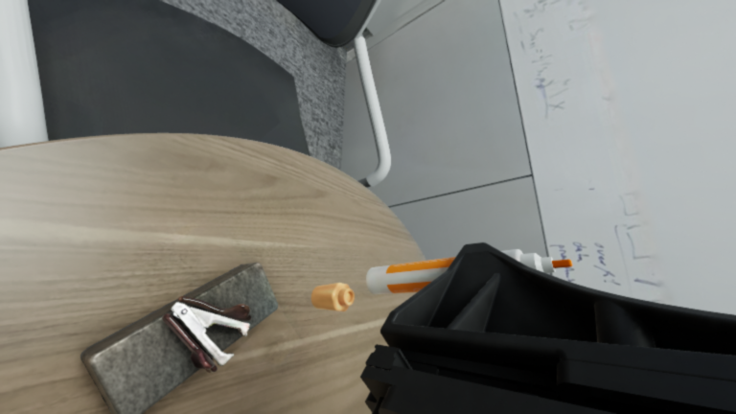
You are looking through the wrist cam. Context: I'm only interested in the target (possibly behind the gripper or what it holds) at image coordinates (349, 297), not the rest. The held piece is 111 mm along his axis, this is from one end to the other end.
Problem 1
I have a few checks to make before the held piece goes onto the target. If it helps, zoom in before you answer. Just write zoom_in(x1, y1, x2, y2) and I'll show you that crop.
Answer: zoom_in(330, 210, 440, 320)
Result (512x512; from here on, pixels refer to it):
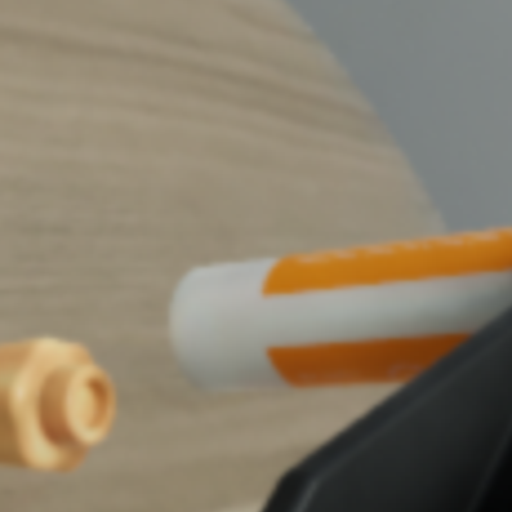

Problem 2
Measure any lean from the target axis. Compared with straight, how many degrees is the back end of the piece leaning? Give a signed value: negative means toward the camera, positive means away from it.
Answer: -3°

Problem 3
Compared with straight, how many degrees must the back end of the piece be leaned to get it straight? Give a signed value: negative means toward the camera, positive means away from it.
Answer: +3°

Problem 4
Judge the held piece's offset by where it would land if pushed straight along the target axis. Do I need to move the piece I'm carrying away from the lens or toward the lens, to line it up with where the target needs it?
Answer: I need to move it toward the lens.

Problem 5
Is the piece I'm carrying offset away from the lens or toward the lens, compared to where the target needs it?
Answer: It's offset away from the lens.

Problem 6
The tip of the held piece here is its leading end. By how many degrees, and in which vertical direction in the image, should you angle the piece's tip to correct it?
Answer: 2° up

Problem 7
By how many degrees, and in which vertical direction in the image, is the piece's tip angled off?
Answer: 2° down

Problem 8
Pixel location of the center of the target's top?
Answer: (93, 405)

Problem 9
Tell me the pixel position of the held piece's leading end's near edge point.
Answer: (166, 329)

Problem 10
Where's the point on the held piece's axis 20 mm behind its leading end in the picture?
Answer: (320, 319)

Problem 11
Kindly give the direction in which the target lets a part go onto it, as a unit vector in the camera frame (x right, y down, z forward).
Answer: [-0.79, 0.19, 0.58]

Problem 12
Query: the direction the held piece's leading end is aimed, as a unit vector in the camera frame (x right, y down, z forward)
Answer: [-0.76, 0.23, 0.61]

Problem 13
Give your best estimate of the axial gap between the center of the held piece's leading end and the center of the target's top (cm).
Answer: 1.18 cm

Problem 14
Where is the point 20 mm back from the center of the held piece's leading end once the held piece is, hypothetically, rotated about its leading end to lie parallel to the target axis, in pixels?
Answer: (325, 324)

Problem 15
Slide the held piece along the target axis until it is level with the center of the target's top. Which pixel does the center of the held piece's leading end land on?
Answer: (143, 332)

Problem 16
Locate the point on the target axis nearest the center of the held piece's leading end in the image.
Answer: (158, 404)
